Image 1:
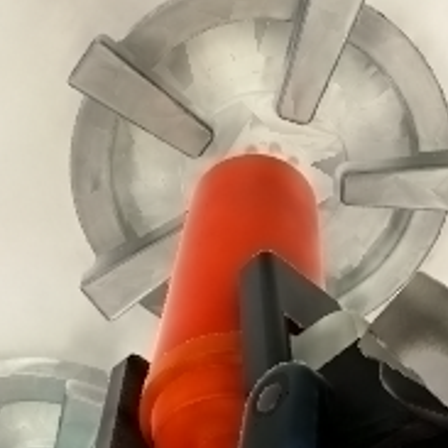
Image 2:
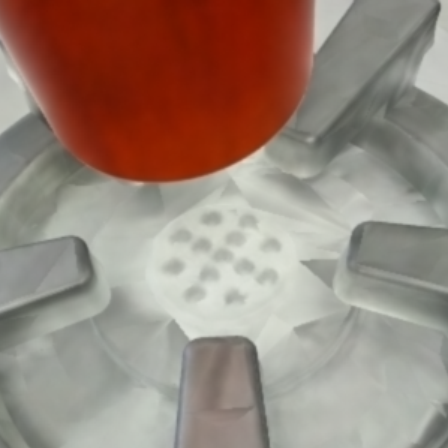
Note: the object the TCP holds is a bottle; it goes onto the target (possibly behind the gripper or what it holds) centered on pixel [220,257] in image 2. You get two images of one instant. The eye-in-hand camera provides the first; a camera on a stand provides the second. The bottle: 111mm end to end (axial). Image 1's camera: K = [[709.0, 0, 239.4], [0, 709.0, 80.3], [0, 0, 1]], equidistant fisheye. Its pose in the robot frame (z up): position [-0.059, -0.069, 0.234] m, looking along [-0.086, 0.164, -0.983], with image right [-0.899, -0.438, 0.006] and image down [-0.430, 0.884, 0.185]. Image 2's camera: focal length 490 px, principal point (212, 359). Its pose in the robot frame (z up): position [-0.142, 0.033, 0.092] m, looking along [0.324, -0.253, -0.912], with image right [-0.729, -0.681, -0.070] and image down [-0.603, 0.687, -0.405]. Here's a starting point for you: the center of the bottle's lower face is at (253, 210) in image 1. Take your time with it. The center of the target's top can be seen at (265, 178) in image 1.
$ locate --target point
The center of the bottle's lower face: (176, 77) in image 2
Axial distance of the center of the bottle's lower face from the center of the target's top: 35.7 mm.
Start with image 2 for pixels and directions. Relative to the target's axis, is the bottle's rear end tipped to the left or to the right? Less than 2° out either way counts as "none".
Left
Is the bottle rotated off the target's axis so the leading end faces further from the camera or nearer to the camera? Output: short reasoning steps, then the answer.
If it were straight, the bottle would be seen about 54° from end-on
It's seen about 50° from end-on
Its rear end leans 54 - 50 = 4° nearer to the camera, so its leading end points further from the camera
Answer: Further
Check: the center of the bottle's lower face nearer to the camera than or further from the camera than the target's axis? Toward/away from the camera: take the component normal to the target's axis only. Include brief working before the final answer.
Image 2: leading end at (176, 77), target at (220, 257)
Image 1: leading end at (253, 210), target at (265, 178)
Let g be the gap along the axis, d the offset away from image 2's camera, and s the offset to the right in image 2
s ≈ -3.5 mm
In image 2 it looks 24.2 mm out along the axis: 0.58 g + 0.81 d + 0.02 s = 24.2
In image 1 it looks 8.5 mm out along the axis: 0.32 g - 0.91 d - 0.25 s = 8.5
Solving: g = 35.9 mm, d = 4.2 mm
Answer: Further
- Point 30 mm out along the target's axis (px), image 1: (269, 211)
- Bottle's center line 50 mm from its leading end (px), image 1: (249, 313)
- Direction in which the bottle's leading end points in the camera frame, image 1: [0.03, -0.29, 0.96]
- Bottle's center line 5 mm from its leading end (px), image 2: (168, 42)
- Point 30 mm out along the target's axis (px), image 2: (208, 131)
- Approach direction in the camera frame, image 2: [0.07, 0.41, 0.91]
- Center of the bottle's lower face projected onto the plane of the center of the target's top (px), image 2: (200, 242)
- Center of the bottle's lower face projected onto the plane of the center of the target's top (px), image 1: (250, 171)
